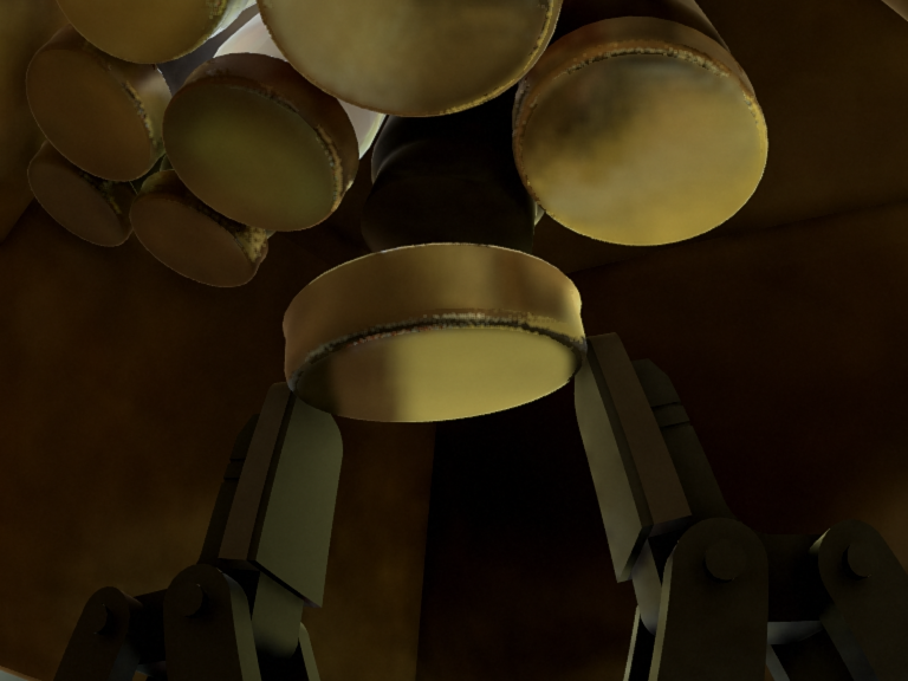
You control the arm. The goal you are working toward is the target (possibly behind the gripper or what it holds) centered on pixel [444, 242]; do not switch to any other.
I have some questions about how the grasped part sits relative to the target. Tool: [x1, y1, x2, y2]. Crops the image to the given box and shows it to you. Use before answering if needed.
[260, 0, 810, 550]
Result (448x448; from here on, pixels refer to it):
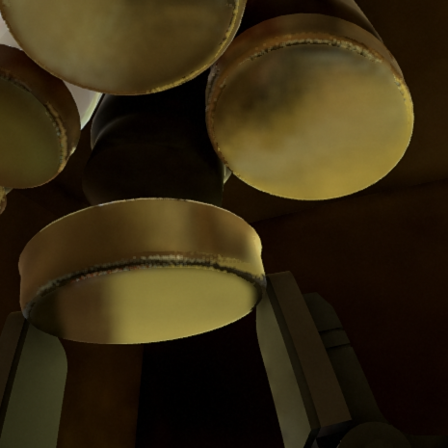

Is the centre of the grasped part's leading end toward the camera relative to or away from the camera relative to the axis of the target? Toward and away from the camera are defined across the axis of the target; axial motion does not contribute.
Toward

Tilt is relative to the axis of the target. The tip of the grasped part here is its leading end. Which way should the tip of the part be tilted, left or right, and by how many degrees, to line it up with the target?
Right, 16.4 degrees

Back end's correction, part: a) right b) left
b
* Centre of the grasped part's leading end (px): (141, 268)
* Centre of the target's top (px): (150, 197)
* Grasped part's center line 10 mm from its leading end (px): (145, 313)
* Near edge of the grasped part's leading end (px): (161, 195)
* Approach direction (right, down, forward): [0.18, -0.88, 0.45]
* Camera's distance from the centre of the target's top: 11.1 cm
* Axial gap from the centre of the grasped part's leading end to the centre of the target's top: 33.5 mm
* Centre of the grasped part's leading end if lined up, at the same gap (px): (125, 297)
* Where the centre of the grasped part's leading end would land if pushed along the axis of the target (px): (167, 158)
